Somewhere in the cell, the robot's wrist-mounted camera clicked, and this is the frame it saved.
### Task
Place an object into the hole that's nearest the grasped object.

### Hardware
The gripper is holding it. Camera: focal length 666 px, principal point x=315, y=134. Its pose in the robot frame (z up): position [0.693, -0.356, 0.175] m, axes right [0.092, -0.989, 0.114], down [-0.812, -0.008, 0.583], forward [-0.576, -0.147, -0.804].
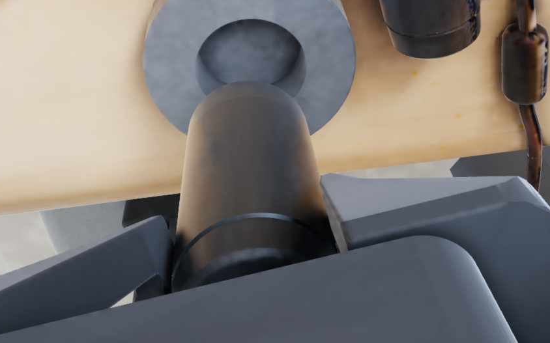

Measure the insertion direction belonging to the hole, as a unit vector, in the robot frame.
[0.00, 0.00, -1.00]
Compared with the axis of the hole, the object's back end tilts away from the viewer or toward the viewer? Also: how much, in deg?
13.0° toward
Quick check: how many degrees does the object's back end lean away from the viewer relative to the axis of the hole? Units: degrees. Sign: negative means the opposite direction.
-13.0
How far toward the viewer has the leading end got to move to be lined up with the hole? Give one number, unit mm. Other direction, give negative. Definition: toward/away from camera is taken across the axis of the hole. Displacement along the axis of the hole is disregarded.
0.4
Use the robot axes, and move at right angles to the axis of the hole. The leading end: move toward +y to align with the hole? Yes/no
no
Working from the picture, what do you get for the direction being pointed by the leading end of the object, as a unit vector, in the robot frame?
[-0.22, -0.02, -0.97]
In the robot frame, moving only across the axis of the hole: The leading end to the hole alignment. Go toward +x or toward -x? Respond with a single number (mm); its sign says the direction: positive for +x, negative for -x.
0.6
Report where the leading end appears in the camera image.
x=248, y=136
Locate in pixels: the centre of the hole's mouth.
x=251, y=69
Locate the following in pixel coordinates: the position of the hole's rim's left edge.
x=195, y=72
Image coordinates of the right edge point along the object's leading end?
x=308, y=132
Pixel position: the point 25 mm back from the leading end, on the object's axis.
x=251, y=173
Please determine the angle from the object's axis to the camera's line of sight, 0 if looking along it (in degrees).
22.9
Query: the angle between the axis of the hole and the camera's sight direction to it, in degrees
30.2
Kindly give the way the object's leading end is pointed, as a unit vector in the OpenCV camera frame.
[-0.12, -0.39, 0.92]
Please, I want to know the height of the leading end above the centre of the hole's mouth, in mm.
38.6
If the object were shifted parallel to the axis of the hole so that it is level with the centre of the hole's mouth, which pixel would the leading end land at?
x=244, y=70
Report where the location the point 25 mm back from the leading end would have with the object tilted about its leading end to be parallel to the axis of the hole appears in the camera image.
x=251, y=191
